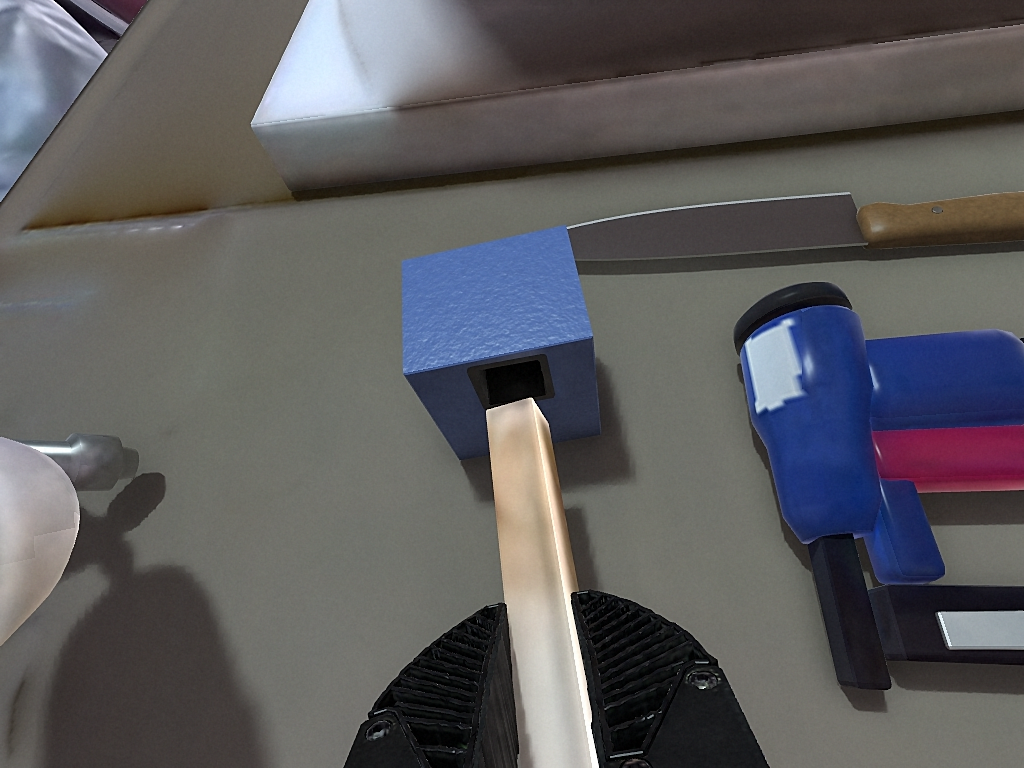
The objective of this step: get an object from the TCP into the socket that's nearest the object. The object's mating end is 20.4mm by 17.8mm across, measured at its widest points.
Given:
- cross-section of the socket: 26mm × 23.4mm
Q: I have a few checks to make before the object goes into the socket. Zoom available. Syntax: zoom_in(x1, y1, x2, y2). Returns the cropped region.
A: zoom_in(300, 240, 670, 610)
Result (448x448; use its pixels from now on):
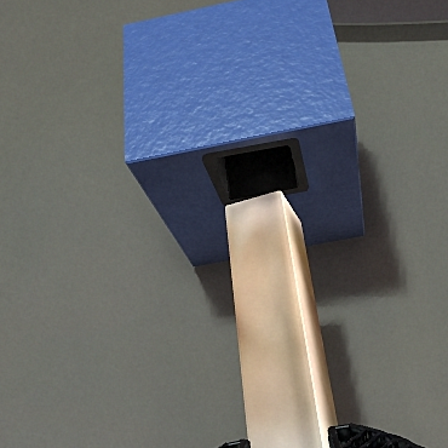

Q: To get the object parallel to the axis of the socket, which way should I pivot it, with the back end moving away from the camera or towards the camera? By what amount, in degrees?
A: 4° away

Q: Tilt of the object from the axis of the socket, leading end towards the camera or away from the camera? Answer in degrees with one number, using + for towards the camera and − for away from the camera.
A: -4

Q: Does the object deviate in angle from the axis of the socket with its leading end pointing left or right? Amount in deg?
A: 0°

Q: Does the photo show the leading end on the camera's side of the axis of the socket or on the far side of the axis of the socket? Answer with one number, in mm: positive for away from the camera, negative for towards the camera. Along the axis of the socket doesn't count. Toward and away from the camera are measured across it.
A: -0.9

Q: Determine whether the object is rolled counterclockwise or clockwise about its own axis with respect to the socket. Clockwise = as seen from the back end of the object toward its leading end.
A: Counterclockwise

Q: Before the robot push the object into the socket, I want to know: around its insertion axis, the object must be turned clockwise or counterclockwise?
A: Clockwise
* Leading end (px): (263, 212)
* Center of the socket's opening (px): (257, 173)
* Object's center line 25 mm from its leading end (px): (273, 288)
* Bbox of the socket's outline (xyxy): [211, 143, 300, 200]
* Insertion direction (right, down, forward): [-0.11, -0.84, 0.53]
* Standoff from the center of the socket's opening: 14.3 mm
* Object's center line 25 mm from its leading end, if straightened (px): (274, 290)
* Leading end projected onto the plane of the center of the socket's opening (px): (257, 172)
